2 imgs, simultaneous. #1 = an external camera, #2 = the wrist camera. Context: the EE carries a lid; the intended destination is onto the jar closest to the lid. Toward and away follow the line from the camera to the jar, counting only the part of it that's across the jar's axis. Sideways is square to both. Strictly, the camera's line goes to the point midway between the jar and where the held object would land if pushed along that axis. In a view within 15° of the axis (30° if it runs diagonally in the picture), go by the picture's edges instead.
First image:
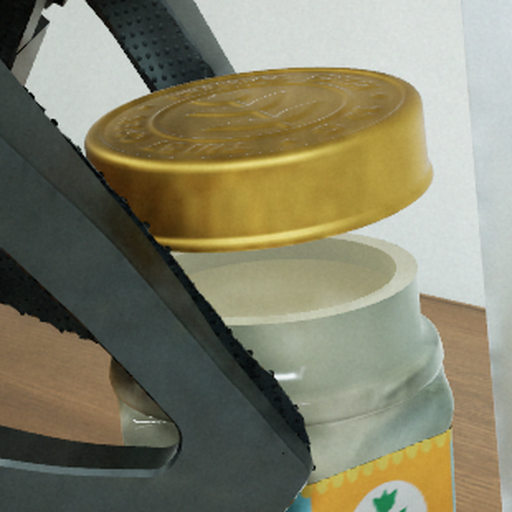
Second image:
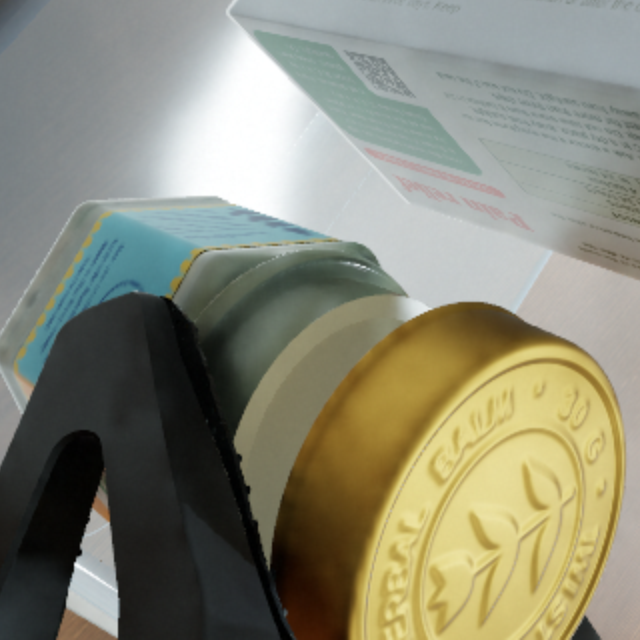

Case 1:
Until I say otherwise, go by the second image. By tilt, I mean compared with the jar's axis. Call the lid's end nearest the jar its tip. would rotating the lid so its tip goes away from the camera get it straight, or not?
yes
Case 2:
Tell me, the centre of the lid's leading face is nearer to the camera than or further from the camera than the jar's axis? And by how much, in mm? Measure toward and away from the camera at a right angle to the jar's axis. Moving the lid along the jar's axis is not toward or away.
0.1 mm further
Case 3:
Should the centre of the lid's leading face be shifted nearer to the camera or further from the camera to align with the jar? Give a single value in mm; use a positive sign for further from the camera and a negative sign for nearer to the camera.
-0.1
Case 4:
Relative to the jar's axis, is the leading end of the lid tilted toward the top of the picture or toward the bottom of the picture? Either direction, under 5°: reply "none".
none
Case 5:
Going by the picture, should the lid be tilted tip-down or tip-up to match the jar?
tip-down
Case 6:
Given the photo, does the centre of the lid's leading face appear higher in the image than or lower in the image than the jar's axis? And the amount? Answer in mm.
0.0 mm
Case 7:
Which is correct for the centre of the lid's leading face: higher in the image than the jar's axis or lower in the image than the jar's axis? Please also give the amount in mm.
0.0 mm
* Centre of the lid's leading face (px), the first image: (261, 194)
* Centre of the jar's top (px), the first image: (268, 273)
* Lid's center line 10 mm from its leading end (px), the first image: (251, 112)
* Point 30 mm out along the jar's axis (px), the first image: (249, 24)
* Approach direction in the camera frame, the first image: [0.09, 0.95, 0.30]
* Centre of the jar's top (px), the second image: (360, 458)
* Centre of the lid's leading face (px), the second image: (425, 495)
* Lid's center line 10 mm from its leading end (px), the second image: (503, 542)
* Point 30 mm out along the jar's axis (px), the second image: (589, 588)
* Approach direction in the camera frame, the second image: [-0.60, -0.10, 0.79]
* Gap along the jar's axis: 9.8 mm
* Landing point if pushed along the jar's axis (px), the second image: (361, 458)
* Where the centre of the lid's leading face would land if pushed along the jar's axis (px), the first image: (267, 274)
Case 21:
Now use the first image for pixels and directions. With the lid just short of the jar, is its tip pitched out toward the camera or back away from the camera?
Back away from the camera
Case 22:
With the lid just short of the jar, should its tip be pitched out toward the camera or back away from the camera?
Out toward the camera
